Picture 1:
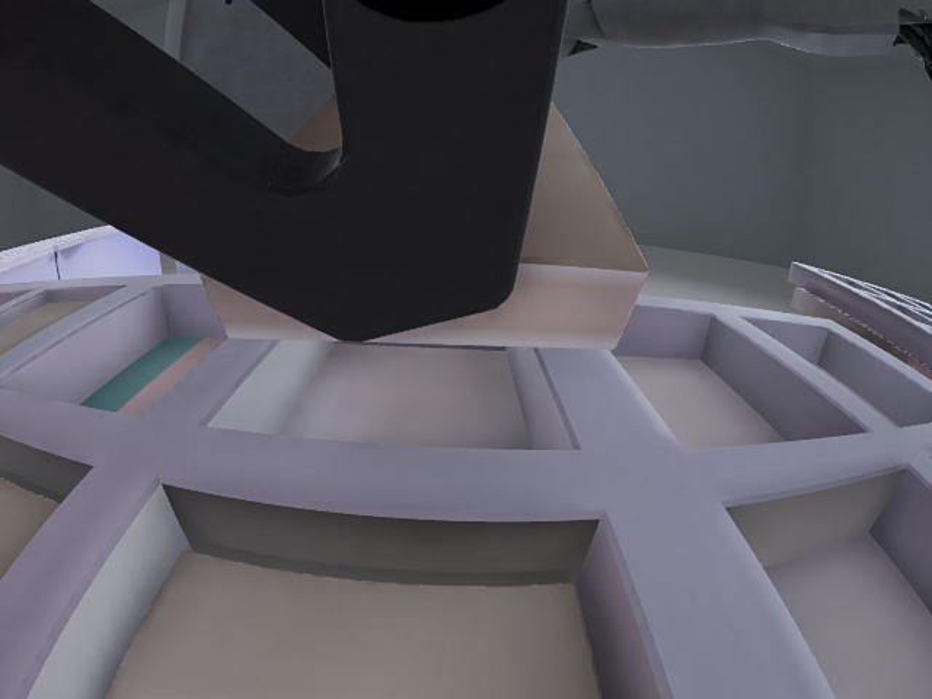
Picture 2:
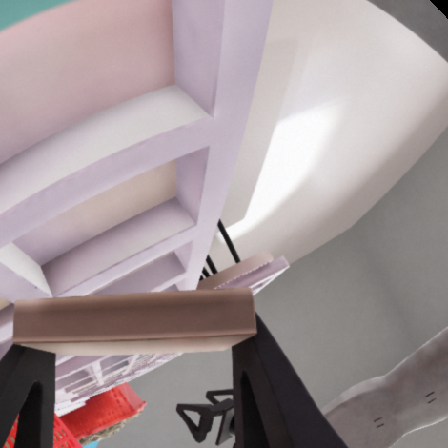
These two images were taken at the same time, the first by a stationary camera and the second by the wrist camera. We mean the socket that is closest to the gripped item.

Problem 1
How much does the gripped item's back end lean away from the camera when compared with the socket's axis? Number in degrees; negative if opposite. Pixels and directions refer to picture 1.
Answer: -25
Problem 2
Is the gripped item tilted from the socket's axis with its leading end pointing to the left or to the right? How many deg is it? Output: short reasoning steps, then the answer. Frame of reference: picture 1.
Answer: Leading end at (431, 201)
10 mm back along its center line: (432, 132)
If it were straight, that would be at (435, 128)
The difference has a component of 3.8 px to the left
At about 7.84 px/mm, that's 3.8 / 7.84 = 0.5 mm
Its back end leans asin(0.5 / 10) = 3° that way, so its leading end points to the right
Answer: 3° right
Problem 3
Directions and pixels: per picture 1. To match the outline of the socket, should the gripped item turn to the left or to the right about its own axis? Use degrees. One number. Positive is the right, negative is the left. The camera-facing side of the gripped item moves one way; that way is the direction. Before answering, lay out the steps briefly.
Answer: Across its leading end, its midline runs from (299, 203) to (567, 209)
Matched to the socket, that would run from (300, 202) to (567, 209)
So it's rolled about 0°
Answer: 0
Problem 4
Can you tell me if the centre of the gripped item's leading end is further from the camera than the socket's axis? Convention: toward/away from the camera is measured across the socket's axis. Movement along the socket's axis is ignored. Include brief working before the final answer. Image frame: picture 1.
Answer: Picture 1: leading end at (431, 201), socket at (406, 337)
Picture 2: leading end at (137, 311), socket at (114, 234)
Let g be the gap along the axis, d the offset away from picture 1's camera, and s the offset to the right in picture 1
s ≈ 3.2 mm
In picture 1 it looks 18.5 mm out along the axis: 0.93 g + 0.38 d - 0.01 s = 18.5
In picture 2 it looks -4.6 mm across the axis (right is positive): 1.0 d + 0.02 s = -4.6
Solving: g = 21.8 mm, d = -4.7 mm
Answer: no
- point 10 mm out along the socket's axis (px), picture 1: (407, 276)
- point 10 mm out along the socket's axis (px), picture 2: (130, 263)
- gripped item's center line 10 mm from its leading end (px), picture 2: (138, 349)
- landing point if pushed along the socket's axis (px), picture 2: (102, 246)
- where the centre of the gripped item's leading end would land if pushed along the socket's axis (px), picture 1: (426, 349)
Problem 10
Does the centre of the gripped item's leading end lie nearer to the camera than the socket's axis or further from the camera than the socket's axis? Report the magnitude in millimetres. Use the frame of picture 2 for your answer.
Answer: 3.4 mm further
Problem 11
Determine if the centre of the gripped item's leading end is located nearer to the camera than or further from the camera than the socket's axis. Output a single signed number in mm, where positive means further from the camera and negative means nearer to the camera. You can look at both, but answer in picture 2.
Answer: +3.4
